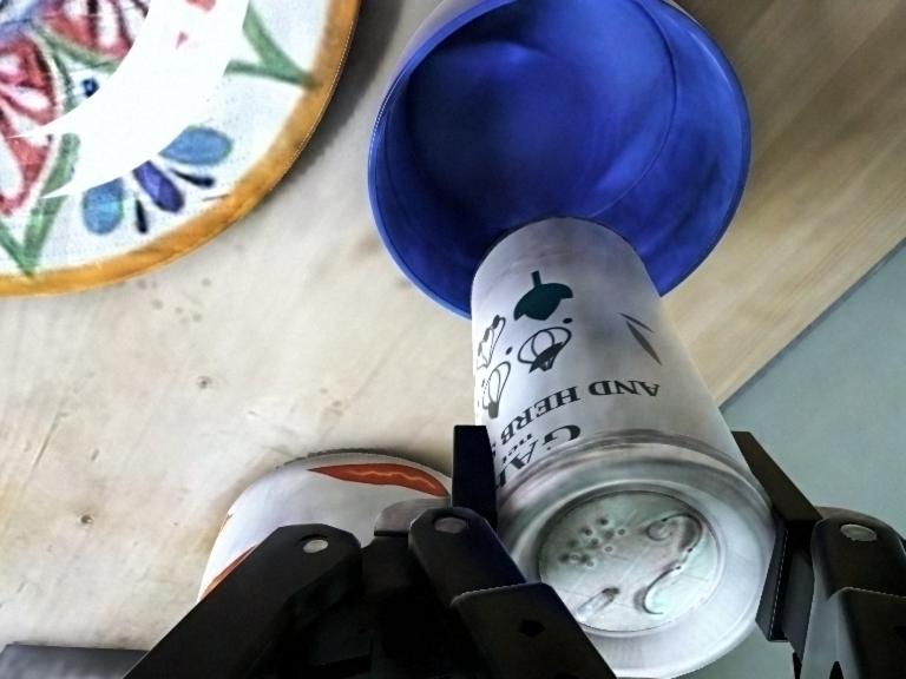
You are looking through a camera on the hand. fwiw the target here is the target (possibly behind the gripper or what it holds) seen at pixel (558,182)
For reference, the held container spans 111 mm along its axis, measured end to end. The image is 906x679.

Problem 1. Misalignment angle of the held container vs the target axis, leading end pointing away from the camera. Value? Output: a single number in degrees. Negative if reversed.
10
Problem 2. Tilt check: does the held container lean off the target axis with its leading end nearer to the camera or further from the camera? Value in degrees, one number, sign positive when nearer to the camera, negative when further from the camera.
-10
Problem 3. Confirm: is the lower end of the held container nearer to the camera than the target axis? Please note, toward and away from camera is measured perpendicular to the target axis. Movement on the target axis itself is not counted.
No
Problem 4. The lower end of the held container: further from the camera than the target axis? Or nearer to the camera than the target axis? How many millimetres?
Further, 22 mm
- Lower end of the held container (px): (559, 299)
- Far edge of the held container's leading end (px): (578, 376)
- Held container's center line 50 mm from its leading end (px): (582, 392)
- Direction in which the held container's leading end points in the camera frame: [0.01, -0.46, 0.89]
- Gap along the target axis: 24 mm
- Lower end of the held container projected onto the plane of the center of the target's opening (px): (549, 253)
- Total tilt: 11°
